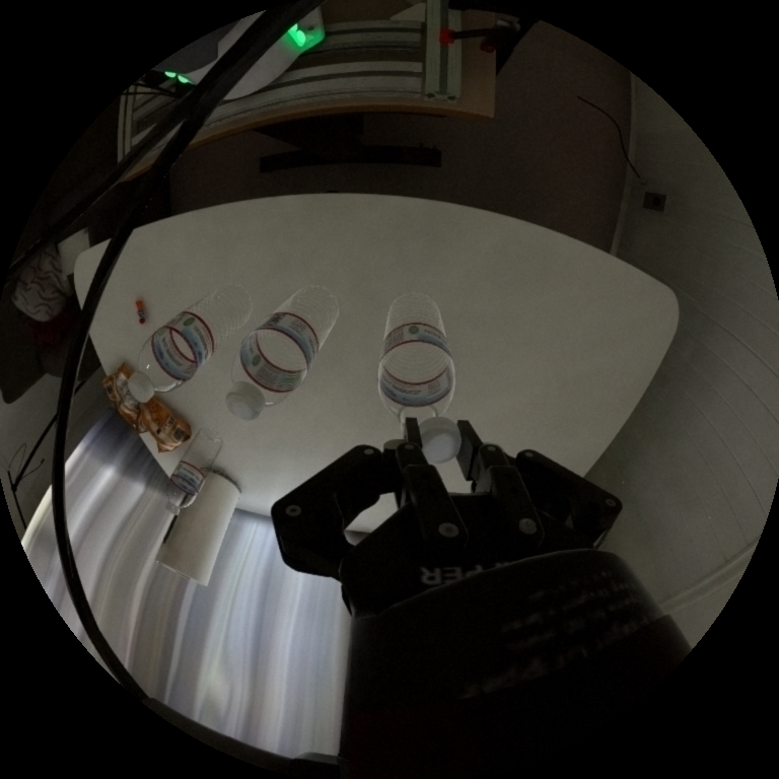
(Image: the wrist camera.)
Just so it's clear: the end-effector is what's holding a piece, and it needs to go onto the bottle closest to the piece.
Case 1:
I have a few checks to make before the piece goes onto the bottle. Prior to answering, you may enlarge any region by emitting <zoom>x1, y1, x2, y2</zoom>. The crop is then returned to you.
<zoom>390, 360, 510, 480</zoom>
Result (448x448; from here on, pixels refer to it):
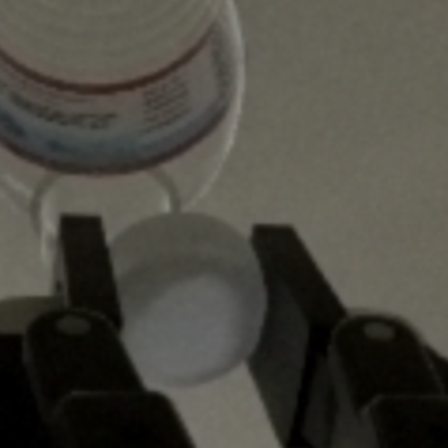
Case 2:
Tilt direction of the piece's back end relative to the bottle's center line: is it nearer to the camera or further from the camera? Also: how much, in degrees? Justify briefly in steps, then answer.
If it were straight, the piece would be seen about 48° from end-on
It's seen about 36° from end-on
Its back end leans 48 - 36 = 12° nearer to the camera, so its leading end points further from the camera
Final answer: Nearer, 12 degrees
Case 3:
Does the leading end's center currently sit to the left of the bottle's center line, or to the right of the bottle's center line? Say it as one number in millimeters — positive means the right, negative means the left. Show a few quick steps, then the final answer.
Leading end at (174, 283), bottle at (106, 252)
Gap along the axis ≈ 10.8 mm
Pushed straight on, it lands at (170, 237)
Its miss has a component of 64.0 px to the right
Scale that way ≈ 5.75 px/mm
Offset = 64.0 / 5.75 = 11.1 mm
Final answer: +11.1
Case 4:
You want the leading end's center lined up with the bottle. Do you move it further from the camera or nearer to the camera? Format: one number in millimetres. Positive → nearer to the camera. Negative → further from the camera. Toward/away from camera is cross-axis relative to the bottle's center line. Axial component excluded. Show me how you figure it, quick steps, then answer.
Leading end at (174, 283), bottle at (106, 252)
Gap along the axis ≈ 10.8 mm
Pushed straight on, it lands at (170, 237)
Its miss has a component of 10.1 px nearer to the camera
Scale that way ≈ 4.08 px/mm
Offset = 10.1 / 4.08 = 2.5 mm
Final answer: -2.5
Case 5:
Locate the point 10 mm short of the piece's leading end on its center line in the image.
(182, 320)
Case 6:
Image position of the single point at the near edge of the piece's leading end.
(170, 210)
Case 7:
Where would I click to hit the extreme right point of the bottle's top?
(171, 247)
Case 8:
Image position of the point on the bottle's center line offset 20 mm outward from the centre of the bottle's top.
(109, 341)
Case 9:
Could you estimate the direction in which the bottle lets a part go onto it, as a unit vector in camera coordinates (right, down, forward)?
[0.05, -0.61, 0.79]
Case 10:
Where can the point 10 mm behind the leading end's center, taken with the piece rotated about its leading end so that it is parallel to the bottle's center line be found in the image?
(179, 330)
